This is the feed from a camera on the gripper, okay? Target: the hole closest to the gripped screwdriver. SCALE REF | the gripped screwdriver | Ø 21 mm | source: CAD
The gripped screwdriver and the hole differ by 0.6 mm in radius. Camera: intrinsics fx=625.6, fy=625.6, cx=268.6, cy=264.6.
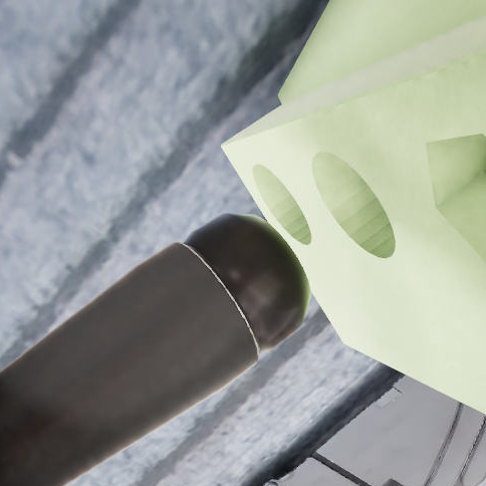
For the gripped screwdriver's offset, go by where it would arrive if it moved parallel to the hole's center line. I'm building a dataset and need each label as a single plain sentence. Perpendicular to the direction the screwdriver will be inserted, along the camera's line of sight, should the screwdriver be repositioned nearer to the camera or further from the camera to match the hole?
It should be repositioned further from the camera.
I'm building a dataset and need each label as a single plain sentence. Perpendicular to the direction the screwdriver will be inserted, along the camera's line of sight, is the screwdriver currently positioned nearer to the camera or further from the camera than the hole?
It is positioned nearer to the camera.
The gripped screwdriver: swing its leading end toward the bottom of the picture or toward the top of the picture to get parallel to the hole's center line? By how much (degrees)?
Up, 1 degree
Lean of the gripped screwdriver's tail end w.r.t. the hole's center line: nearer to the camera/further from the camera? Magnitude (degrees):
Nearer, 7 degrees
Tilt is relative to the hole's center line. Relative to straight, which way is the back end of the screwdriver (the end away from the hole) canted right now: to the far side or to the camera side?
Camera side
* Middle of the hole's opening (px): (351, 206)
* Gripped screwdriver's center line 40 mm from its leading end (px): (49, 417)
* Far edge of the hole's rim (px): (334, 218)
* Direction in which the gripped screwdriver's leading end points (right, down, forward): [0.78, -0.54, 0.32]
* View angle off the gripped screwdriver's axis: 70 degrees
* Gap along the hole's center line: 17.7 mm
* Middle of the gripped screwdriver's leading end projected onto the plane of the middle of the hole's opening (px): (373, 190)
